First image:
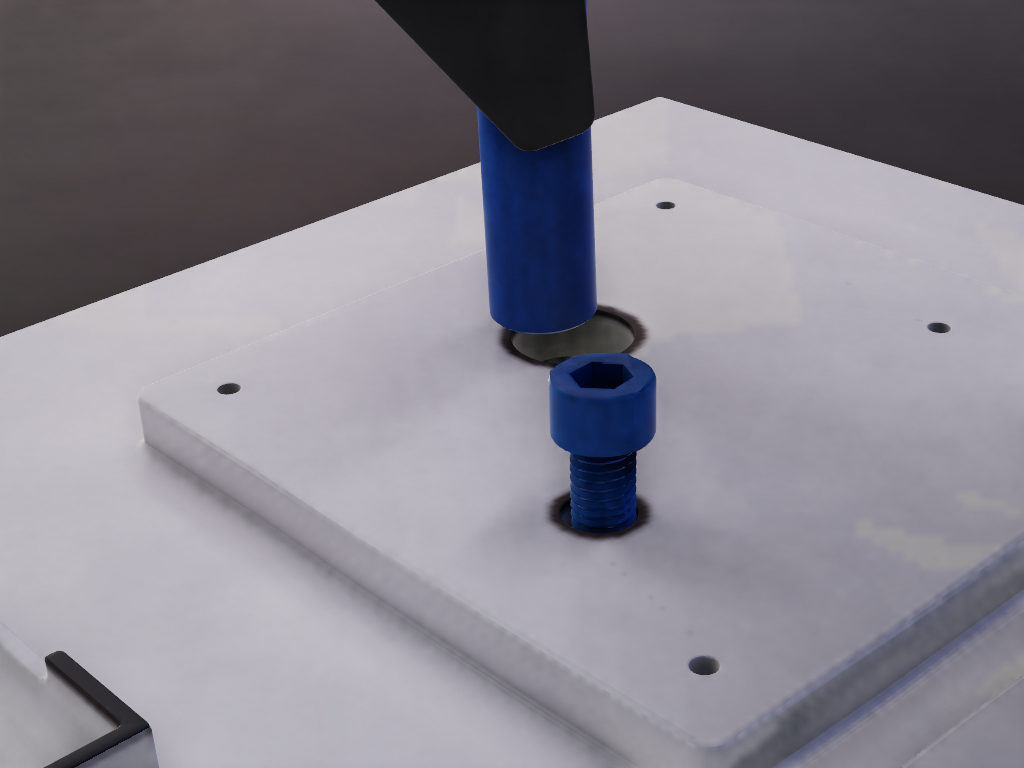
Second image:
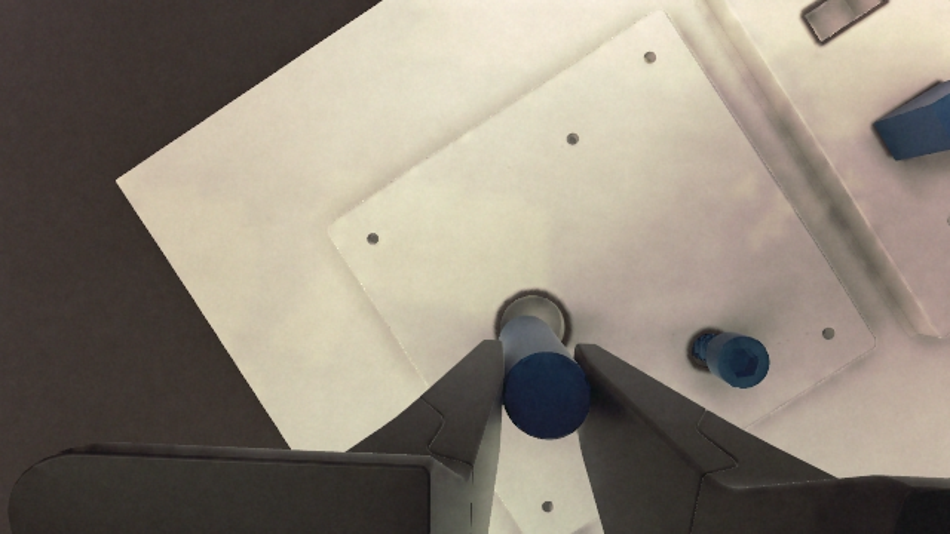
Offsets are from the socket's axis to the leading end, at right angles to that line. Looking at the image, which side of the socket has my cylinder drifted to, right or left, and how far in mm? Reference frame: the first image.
Left, 4 mm

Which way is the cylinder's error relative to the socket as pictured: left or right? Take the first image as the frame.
Left

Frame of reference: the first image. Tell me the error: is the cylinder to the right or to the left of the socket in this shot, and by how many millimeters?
To the left, 4 millimeters

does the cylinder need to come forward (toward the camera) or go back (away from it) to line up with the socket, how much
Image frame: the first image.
forward, 1 mm

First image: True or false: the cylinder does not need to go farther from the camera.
True

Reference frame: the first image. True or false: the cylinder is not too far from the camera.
False
